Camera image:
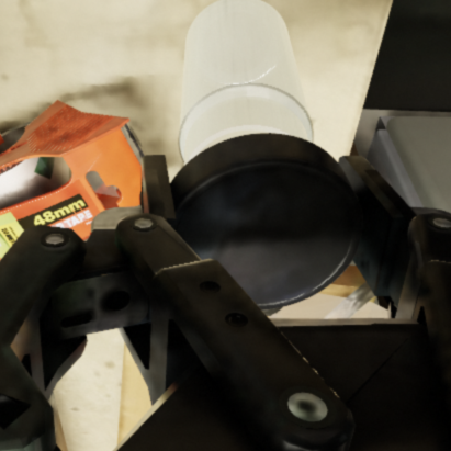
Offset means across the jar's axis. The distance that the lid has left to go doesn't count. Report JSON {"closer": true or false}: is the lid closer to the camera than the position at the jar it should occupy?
{"closer": true}
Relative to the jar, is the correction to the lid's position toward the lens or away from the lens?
Away from the lens
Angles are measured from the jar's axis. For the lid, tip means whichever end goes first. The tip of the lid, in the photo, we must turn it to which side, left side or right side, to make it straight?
right
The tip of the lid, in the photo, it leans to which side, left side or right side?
left
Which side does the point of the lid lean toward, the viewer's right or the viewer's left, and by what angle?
The viewer's left, 6°
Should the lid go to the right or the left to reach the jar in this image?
The left
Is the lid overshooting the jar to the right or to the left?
right
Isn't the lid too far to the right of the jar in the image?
Yes
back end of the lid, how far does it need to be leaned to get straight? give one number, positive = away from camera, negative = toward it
+2°
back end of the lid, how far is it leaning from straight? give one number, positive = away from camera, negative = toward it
-2°
